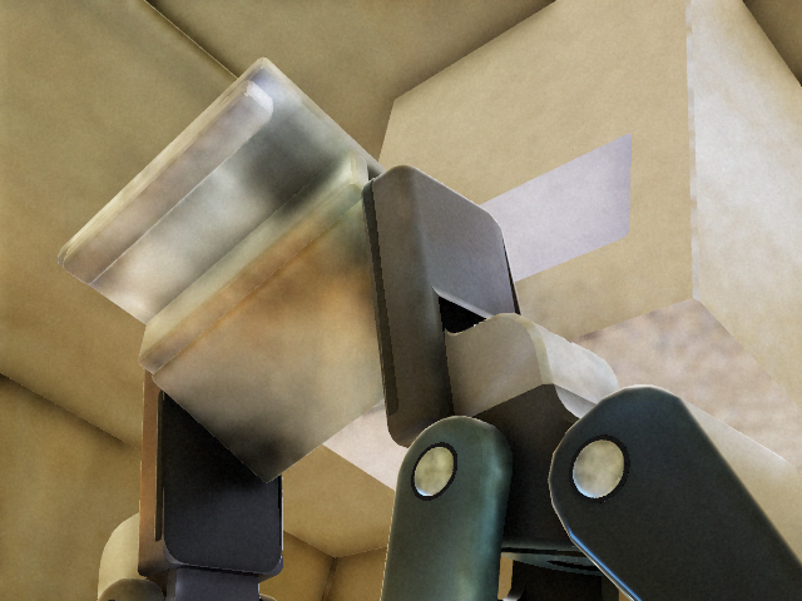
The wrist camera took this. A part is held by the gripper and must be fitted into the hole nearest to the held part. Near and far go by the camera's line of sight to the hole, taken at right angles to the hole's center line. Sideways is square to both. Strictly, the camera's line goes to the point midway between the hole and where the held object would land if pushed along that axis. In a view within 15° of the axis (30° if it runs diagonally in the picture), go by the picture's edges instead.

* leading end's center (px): (370, 367)
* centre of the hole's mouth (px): (506, 236)
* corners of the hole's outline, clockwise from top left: (413, 237), (631, 131), (629, 235), (393, 331)
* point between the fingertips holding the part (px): (314, 270)
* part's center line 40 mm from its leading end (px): (159, 203)
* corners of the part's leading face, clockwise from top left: (273, 399), (471, 247), (490, 328), (268, 488)
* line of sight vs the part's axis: 60°
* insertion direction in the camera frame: [0.67, 0.54, 0.52]

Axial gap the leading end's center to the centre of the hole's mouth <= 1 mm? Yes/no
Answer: no
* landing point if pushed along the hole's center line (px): (397, 387)
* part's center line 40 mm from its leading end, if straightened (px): (156, 212)

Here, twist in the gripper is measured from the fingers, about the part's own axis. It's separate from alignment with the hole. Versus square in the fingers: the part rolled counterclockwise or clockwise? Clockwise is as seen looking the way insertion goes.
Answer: counterclockwise

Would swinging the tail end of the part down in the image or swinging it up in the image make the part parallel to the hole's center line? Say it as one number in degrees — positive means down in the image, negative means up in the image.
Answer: 1

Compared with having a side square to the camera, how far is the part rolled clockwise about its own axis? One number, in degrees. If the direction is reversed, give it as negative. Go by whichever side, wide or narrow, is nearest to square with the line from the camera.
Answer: 29

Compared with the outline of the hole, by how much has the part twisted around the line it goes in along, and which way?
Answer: Anticlockwise, 21°.

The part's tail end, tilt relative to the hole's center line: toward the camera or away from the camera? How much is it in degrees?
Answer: away, 3°

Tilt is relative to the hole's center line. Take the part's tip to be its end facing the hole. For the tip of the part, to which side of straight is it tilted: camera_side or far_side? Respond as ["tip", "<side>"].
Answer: ["tip", "camera_side"]
